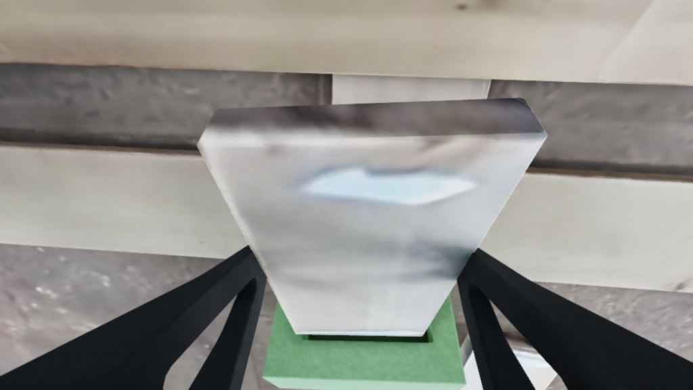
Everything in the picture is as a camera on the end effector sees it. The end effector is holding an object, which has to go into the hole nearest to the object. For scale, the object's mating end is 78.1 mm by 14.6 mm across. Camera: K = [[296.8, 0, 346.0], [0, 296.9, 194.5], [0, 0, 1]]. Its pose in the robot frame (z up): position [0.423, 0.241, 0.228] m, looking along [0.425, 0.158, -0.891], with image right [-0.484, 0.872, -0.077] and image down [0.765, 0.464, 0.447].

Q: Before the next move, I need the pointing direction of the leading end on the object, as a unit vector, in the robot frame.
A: [0.80, 0.44, -0.40]

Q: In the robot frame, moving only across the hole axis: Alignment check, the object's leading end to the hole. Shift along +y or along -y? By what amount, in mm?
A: 4.2 mm +y

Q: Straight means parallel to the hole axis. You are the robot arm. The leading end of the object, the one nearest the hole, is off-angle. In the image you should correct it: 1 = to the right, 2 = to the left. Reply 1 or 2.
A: 1

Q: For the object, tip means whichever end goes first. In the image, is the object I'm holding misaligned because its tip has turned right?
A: No

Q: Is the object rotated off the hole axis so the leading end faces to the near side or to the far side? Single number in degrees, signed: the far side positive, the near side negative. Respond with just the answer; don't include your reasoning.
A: 1

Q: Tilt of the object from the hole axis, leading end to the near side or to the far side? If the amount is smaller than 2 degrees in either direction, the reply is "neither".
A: neither

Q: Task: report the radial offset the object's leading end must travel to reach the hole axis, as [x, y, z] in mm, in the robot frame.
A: [-2.8, 4.2, -0.1]

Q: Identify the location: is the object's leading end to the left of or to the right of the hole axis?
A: left

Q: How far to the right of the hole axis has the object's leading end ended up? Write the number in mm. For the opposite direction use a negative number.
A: -5.0
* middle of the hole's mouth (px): (366, 326)
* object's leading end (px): (357, 323)
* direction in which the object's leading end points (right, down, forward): [0.03, 0.64, 0.77]
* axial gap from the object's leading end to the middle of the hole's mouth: 5.1 mm
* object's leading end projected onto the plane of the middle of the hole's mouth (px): (358, 326)
